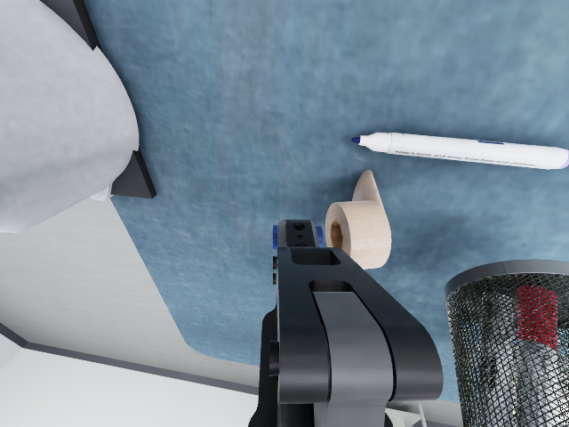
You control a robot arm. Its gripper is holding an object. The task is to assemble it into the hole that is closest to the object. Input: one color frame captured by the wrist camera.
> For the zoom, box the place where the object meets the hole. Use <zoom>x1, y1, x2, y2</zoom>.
<zoom>250, 170, 360, 280</zoom>
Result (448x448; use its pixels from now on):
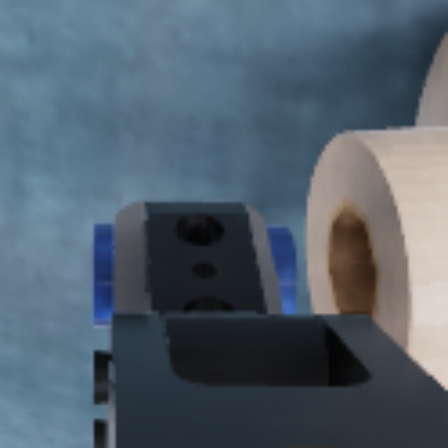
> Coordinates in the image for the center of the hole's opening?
[350, 270]
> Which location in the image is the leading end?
[287, 274]
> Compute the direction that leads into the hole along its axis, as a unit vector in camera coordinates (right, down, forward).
[0.99, -0.06, 0.15]
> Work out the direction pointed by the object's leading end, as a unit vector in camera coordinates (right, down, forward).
[1.00, 0.00, 0.05]
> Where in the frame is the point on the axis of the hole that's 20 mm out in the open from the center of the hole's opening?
[233, 279]
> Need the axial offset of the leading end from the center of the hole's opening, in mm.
12
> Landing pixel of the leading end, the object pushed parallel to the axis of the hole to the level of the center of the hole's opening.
[359, 269]
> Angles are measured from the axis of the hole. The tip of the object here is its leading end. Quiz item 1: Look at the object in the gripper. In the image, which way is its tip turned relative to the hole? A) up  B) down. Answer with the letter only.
B
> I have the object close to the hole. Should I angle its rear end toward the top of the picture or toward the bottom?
Bottom
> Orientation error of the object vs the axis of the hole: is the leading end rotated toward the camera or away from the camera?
Toward
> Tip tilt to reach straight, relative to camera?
5° away from the camera.
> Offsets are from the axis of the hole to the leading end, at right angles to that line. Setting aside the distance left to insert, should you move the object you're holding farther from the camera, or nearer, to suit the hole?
Farther
